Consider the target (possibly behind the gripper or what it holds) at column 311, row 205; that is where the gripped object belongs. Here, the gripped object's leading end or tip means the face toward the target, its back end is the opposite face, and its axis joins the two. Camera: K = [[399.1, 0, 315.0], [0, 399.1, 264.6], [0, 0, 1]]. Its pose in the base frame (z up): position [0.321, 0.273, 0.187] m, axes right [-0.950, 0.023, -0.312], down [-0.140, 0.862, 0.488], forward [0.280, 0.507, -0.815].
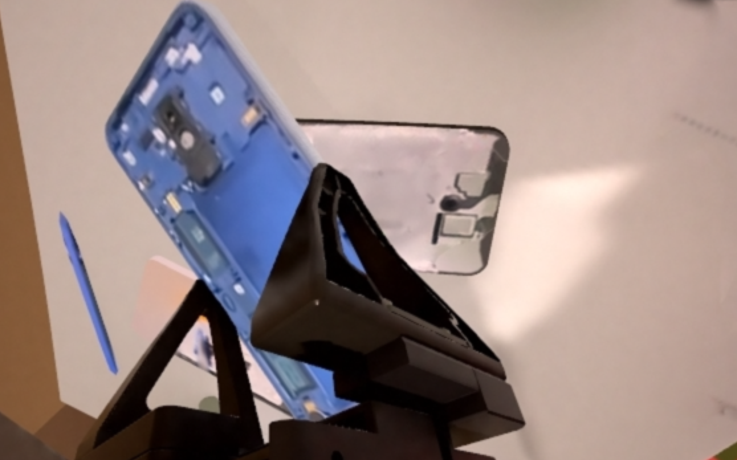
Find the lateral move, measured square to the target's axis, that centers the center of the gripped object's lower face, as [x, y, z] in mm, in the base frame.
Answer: [1.0, 1.3, 0.0]
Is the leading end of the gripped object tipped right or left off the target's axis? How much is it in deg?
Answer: 11° right
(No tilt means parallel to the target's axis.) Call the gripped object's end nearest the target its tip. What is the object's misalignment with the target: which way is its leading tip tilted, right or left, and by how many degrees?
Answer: Right, 11 degrees
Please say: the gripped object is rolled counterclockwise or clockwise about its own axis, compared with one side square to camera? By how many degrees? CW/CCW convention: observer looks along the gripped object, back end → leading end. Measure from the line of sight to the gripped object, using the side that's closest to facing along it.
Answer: 13° counterclockwise
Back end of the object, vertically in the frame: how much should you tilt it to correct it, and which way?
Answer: 10°, down
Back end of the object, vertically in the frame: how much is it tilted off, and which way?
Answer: 10°, up
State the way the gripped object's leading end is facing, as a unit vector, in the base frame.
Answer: [-0.19, 0.18, -0.97]
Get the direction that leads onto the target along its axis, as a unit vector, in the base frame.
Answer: [0.00, 0.00, -1.00]
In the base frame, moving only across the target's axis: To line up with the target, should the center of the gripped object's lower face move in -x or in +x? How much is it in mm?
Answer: 1.0 mm +x
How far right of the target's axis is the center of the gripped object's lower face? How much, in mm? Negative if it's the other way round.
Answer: 1.0
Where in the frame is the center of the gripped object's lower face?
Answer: (274, 247)
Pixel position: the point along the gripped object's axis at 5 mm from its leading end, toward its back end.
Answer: (266, 250)
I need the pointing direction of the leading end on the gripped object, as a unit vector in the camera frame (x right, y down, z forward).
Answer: [0.48, -0.29, 0.83]
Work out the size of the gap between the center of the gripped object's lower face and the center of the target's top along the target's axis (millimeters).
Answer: 49.4
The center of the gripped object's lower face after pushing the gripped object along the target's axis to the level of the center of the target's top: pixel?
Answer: (313, 203)
